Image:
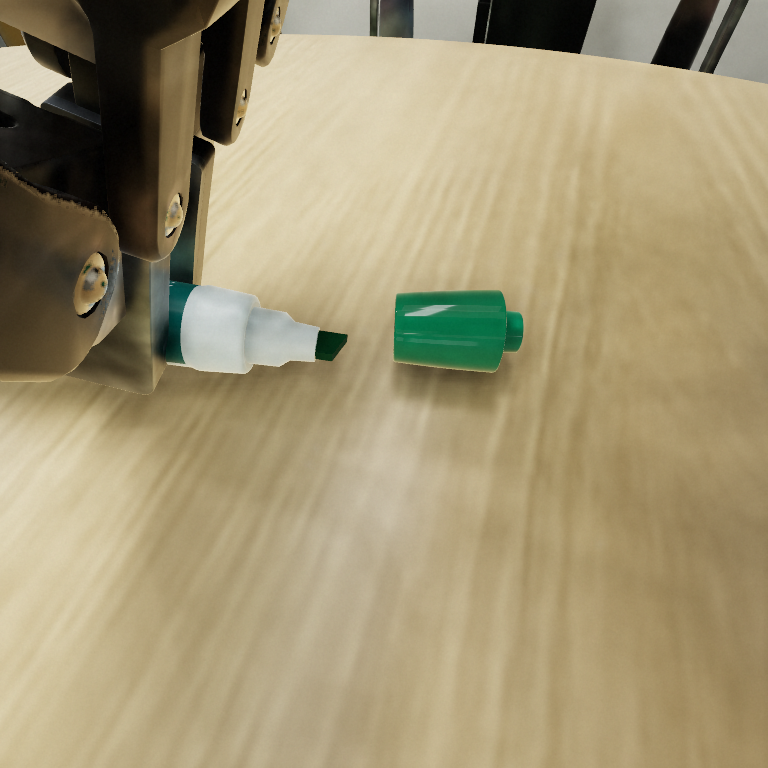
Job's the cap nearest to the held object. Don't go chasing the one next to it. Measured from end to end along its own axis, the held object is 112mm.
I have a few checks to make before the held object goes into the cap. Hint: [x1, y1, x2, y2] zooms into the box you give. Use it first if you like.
[170, 250, 410, 490]
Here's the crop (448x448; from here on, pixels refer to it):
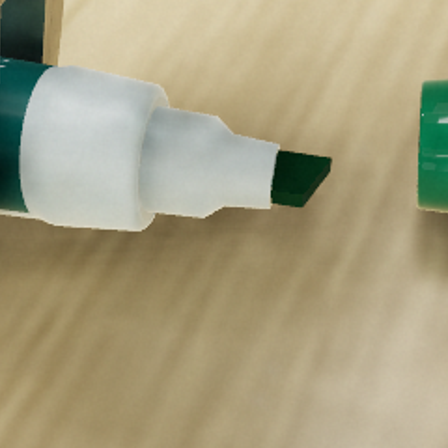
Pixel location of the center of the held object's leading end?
[329, 176]
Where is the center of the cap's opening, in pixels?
[419, 145]
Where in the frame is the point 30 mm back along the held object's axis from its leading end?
[54, 136]
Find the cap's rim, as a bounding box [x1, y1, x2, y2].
[416, 89, 421, 200]
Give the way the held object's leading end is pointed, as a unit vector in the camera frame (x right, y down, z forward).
[0.99, 0.14, 0.09]
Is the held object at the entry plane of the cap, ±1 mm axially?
No
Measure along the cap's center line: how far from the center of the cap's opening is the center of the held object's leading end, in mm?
10 mm
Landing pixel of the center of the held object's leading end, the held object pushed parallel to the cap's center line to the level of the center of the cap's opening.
[417, 180]
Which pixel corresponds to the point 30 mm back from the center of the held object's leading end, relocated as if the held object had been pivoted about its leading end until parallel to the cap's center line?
[63, 166]
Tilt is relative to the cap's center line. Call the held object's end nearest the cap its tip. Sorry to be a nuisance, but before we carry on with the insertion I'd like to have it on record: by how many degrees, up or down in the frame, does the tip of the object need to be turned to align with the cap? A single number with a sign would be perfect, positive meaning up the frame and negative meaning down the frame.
+6°
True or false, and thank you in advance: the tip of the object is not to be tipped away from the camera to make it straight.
True
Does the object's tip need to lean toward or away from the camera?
It needs to lean toward the camera.
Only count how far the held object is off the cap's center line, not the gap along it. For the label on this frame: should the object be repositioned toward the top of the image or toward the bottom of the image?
Top
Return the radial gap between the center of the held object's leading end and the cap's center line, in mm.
10 mm
